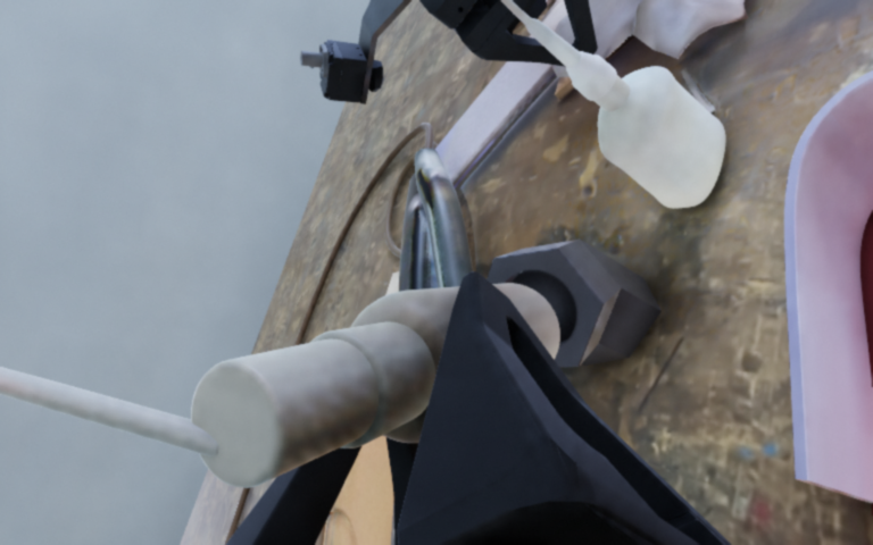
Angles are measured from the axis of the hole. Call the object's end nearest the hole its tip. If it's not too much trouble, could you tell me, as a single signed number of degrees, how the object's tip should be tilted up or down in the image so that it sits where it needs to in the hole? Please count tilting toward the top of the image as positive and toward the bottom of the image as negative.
+9.0°
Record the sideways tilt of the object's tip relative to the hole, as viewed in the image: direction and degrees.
Left, 2.5°
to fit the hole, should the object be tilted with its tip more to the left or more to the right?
right
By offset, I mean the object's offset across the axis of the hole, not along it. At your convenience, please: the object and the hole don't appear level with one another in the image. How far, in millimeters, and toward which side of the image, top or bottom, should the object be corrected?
Toward the bottom, 2.3 mm
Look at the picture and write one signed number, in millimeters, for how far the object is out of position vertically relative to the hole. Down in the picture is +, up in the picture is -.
-2.3 mm
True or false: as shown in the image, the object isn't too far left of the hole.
True
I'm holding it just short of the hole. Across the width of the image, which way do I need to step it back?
To the left.
